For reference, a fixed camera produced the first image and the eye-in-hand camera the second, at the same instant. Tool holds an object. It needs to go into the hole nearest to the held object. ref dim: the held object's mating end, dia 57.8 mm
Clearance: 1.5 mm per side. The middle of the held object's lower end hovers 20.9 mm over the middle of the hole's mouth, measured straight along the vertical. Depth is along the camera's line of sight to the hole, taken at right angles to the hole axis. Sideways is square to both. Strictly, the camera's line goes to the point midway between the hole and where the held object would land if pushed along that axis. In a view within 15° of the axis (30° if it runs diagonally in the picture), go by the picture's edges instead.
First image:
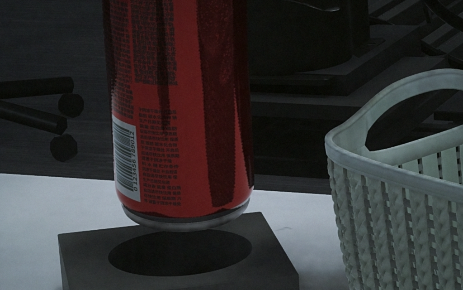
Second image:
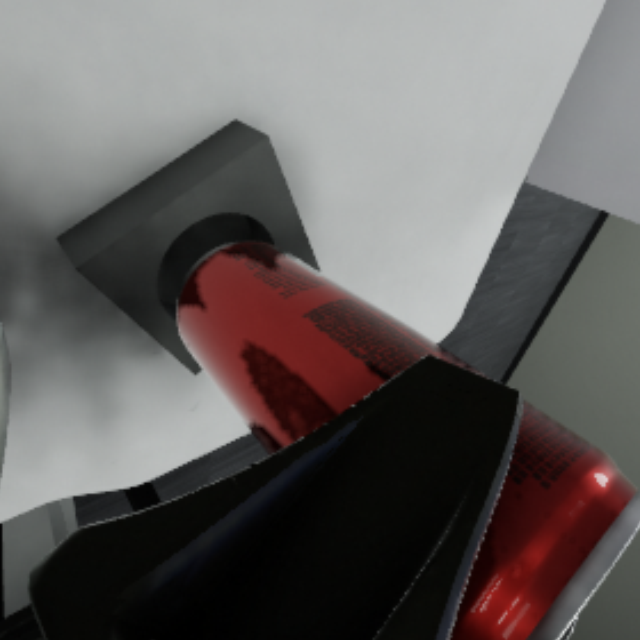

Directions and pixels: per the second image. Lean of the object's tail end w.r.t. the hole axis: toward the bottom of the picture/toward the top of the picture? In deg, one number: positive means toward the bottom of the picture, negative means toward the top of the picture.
-1
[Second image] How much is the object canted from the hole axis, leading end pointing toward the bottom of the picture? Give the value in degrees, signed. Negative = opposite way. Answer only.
1
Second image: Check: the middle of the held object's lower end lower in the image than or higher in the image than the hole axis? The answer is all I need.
lower
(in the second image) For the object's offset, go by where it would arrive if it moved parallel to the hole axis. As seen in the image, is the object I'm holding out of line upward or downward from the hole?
downward
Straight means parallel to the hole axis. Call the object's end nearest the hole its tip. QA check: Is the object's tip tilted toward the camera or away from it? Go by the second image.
The tip is tilted 8° away from the camera.
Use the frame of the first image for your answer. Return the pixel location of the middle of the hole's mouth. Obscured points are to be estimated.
(180, 251)
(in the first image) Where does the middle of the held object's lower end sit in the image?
(186, 204)
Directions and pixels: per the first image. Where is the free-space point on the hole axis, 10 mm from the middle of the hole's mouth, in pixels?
(178, 229)
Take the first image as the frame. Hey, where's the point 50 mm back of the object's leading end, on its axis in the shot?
(180, 93)
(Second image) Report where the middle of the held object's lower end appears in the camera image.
(236, 299)
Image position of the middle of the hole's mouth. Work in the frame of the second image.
(222, 275)
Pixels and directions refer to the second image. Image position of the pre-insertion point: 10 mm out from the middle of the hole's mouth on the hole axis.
(233, 285)
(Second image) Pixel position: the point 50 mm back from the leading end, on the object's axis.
(299, 356)
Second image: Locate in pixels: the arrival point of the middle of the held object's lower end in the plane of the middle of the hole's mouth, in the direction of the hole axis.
(214, 276)
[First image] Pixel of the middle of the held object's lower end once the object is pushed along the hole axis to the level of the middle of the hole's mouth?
(189, 252)
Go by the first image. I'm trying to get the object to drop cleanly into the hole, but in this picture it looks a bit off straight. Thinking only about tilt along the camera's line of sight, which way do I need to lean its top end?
Away from the camera
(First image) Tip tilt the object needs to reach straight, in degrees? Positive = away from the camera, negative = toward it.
-8°
